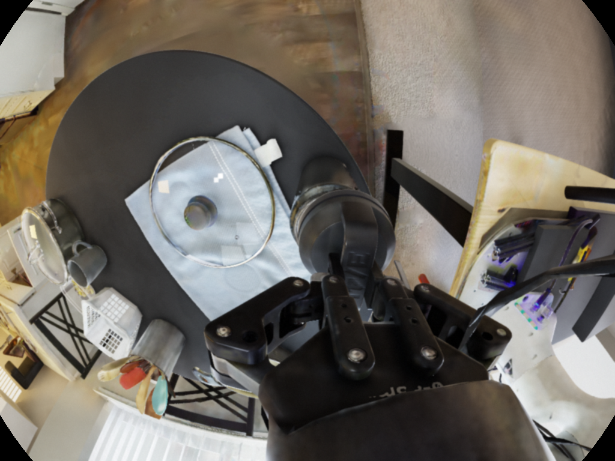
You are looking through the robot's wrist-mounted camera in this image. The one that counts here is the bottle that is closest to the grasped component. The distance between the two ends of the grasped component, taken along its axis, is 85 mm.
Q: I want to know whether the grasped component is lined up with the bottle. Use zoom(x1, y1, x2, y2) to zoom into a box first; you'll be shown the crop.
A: zoom(230, 110, 440, 320)
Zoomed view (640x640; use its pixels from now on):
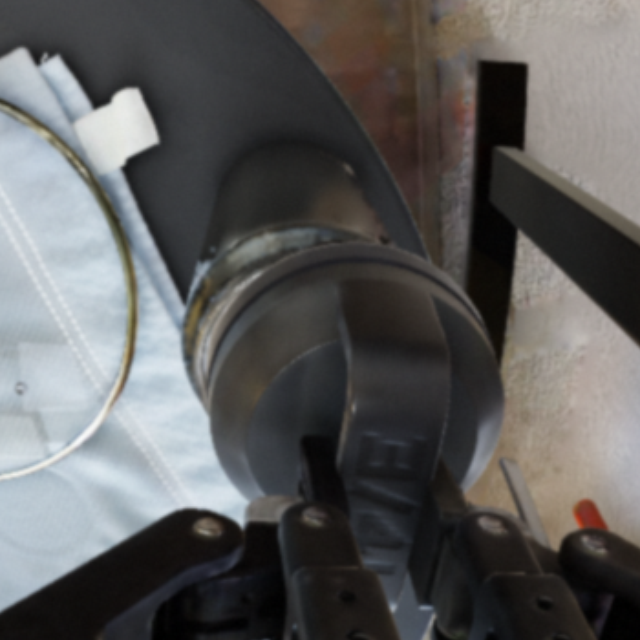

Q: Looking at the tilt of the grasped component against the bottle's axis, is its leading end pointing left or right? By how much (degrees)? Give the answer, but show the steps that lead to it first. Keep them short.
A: Leading end at [344, 345]
50 mm back along its center line: [360, 433]
If it were straight, that would be at [362, 431]
The difference has a component of 2.0 px left
At about 4.1 px/mm, that's 2.0 / 4.1 = 0.5 mm
Its rear end leans asin(0.5 / 50) = 1° that way, so its leading end points right
Final answer: Right, 1°

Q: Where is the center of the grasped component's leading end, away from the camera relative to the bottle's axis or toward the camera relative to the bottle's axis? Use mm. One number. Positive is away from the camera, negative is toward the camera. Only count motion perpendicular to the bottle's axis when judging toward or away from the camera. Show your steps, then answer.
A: Leading end at [344, 345], bottle at [309, 370]
Gap along the axis ≈ 7.4 mm
Pushed straight in, it lands at [342, 335]
Its miss has a component of 29.4 px toward the camera
Scale that way ≈ 2.88 px/mm
Offset = 29.4 / 2.88 = 10.2 mm
Final answer: -10.2

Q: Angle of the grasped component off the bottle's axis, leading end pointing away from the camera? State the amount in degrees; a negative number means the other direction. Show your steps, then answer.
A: Leading end at [344, 345]
50 mm back along its center line: [360, 433]
If it were straight, that would be at [362, 431]
The difference has a component of 2.3 px away from the camera
At about 3.5 px/mm, that's 2.3 / 3.5 = 0.7 mm
Its rear end leans asin(0.7 / 50) = 1° that way, so its leading end points toward the camera
Final answer: -1

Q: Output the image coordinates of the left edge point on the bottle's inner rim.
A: [201, 387]

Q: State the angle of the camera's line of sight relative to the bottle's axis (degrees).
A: 27°
